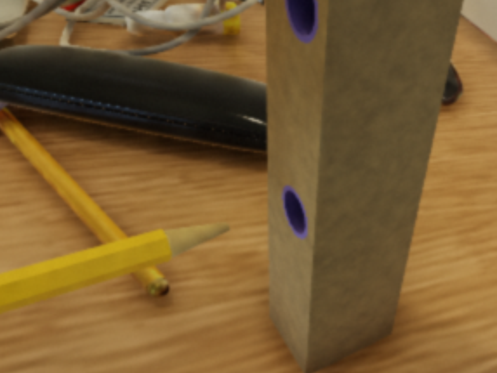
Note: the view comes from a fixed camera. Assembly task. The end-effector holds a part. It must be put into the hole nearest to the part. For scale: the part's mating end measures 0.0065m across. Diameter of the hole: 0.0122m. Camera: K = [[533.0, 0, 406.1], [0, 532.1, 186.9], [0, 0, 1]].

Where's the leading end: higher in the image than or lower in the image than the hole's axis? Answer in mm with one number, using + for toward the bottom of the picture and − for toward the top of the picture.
-1.7
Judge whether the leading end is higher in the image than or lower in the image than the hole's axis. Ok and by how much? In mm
1.7 mm higher
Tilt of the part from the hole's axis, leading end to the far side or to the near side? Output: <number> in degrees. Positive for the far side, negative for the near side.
1
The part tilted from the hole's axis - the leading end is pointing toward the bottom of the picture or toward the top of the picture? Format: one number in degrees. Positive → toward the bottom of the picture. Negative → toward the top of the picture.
1
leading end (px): (228, 226)
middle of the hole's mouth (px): (294, 212)
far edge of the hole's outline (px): (287, 214)
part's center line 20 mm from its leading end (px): (141, 251)
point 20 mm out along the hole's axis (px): (220, 235)
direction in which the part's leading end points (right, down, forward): [0.79, -0.25, 0.56]
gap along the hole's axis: 18.0 mm
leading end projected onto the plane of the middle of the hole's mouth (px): (295, 205)
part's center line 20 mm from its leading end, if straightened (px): (141, 252)
